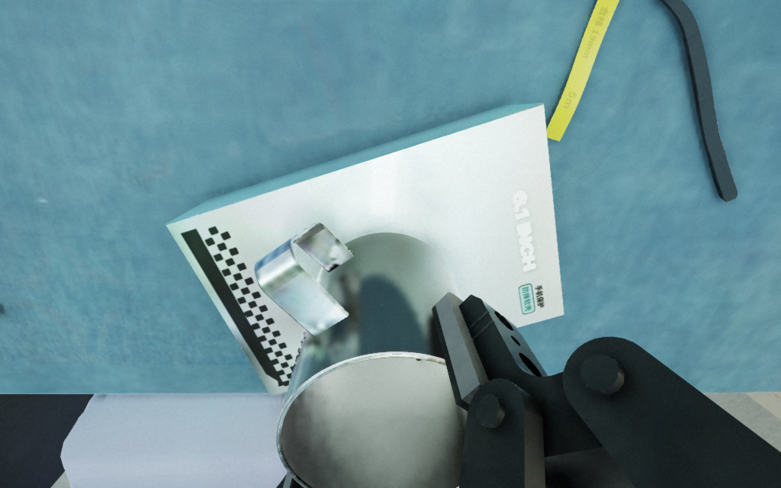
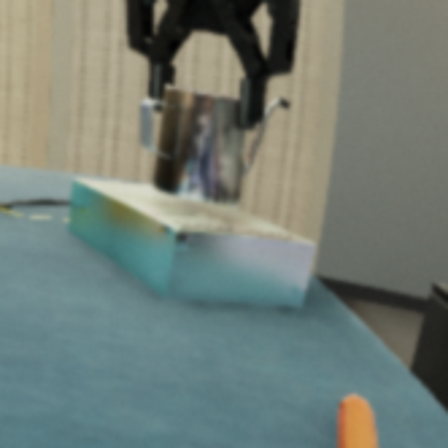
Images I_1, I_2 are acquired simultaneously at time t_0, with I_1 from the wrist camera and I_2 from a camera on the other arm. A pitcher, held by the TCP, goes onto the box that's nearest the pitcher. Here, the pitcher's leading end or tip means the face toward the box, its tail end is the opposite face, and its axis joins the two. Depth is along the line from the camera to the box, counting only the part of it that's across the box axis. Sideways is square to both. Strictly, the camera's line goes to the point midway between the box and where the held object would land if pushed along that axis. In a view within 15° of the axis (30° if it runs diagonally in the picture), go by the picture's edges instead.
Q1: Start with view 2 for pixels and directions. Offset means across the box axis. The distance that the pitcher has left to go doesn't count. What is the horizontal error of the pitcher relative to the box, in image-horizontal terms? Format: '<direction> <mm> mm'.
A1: right 6.7 mm
